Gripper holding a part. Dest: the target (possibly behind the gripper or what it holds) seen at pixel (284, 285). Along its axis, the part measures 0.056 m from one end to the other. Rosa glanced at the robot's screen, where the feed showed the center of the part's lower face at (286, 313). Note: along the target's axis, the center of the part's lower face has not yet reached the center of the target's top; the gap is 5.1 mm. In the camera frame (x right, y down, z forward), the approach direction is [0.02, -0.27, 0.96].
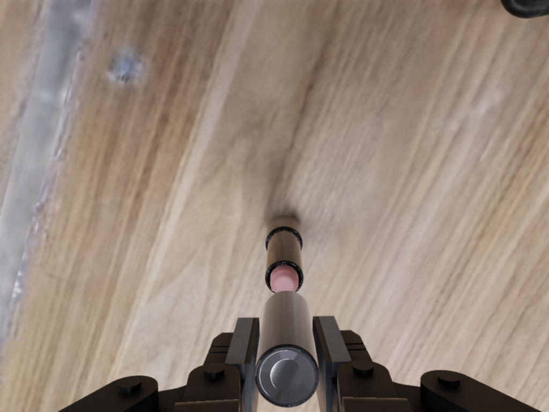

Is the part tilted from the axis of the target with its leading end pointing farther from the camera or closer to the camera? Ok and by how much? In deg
11° farther
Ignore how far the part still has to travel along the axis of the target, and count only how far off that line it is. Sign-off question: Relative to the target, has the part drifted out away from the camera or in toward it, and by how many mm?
Out away from the camera, 9.7 mm
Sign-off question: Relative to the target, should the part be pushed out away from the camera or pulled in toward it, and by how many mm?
In toward the camera, 9.7 mm
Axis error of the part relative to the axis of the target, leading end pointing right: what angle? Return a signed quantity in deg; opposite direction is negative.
0
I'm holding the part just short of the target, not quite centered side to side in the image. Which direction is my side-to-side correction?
Leftward.
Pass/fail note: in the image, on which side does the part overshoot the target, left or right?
Right
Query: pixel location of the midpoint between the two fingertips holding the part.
(286, 354)
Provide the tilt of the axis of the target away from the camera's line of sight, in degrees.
25
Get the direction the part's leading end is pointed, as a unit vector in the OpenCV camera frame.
[0.02, -0.08, 1.00]
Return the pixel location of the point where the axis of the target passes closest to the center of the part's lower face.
(284, 291)
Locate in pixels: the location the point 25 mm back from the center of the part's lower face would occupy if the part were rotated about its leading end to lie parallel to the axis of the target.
(287, 349)
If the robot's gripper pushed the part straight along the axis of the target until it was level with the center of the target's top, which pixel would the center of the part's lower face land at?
(286, 307)
